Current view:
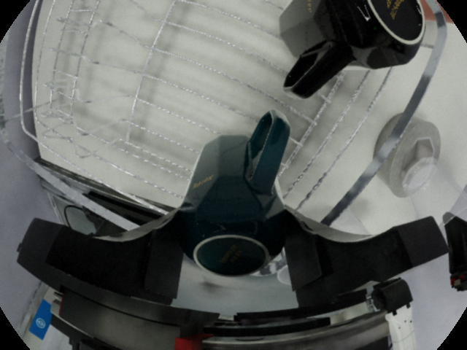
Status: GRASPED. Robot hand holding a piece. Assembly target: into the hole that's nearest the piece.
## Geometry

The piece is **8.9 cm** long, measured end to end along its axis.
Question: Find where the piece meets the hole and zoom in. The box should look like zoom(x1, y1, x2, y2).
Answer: zoom(347, 110, 467, 230)
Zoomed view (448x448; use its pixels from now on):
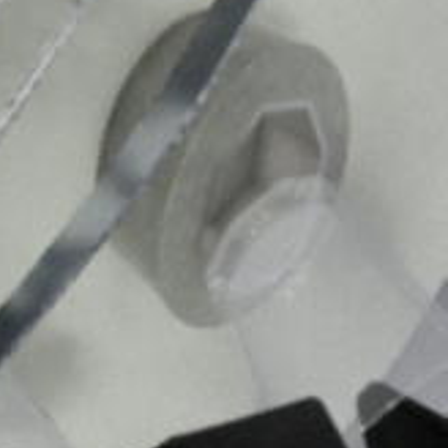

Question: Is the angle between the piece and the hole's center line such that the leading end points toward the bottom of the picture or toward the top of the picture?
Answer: Up

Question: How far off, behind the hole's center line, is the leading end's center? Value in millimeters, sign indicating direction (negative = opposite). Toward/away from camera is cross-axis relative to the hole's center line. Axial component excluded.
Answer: -9.2

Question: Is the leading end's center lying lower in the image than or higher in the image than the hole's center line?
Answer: Lower
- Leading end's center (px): x=267, y=241
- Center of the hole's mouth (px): x=266, y=197
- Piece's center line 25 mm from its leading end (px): x=301, y=291
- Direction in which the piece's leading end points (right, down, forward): [0.07, -0.69, 0.72]
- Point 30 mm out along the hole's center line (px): x=315, y=237
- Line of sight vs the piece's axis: 63°
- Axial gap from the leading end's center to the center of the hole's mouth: 16.9 mm
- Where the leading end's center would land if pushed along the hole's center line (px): x=241, y=219
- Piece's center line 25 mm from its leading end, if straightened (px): x=309, y=279
